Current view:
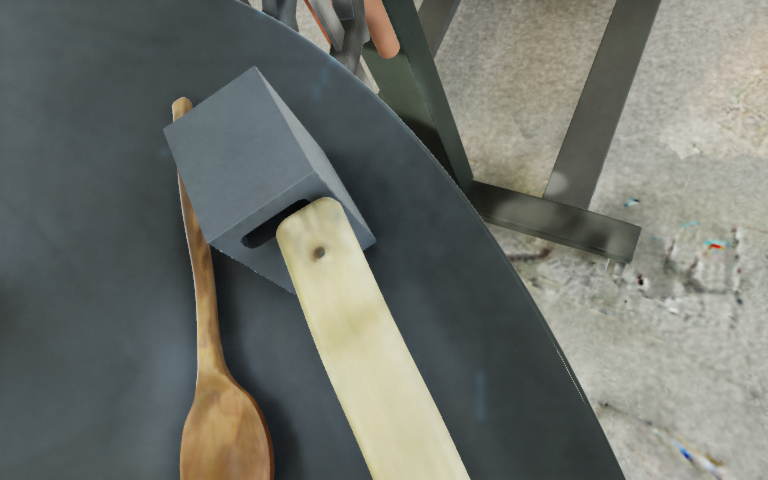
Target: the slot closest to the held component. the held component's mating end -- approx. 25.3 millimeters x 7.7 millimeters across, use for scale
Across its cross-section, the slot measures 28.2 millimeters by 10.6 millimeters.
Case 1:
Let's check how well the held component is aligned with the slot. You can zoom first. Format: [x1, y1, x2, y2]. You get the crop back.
[80, 50, 510, 480]
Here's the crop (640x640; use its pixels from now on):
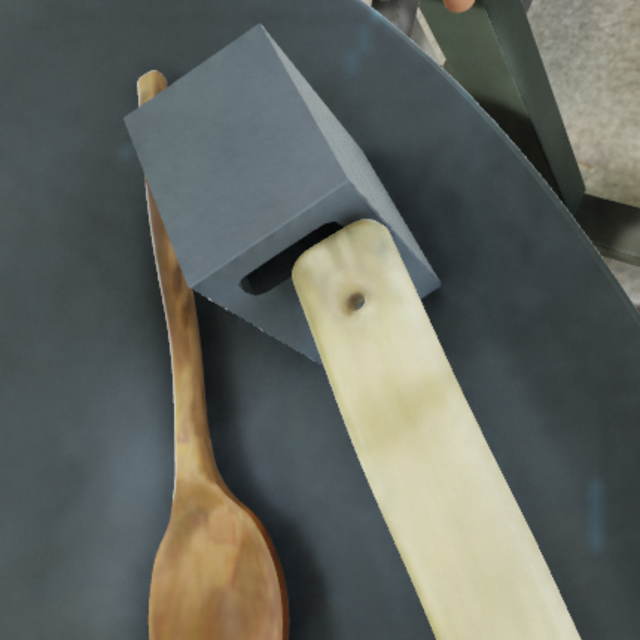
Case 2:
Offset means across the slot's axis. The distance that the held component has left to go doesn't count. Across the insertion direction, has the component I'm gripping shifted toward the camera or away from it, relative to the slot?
It has shifted toward the camera.
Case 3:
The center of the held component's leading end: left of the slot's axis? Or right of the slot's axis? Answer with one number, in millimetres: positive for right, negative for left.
10.4
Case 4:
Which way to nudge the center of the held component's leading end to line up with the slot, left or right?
Left
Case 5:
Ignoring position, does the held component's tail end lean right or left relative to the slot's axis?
Left
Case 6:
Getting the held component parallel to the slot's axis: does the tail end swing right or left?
Right
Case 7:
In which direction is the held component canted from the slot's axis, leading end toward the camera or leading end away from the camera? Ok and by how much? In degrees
Toward, 1 deg
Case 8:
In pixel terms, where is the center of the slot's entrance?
[294, 259]
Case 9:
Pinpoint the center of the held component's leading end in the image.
[334, 239]
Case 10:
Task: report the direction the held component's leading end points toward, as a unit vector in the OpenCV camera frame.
[-0.40, -0.78, 0.47]
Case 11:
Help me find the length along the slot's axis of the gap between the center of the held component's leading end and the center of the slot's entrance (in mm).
2.5 mm
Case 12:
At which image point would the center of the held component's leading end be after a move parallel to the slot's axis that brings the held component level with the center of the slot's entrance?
[330, 231]
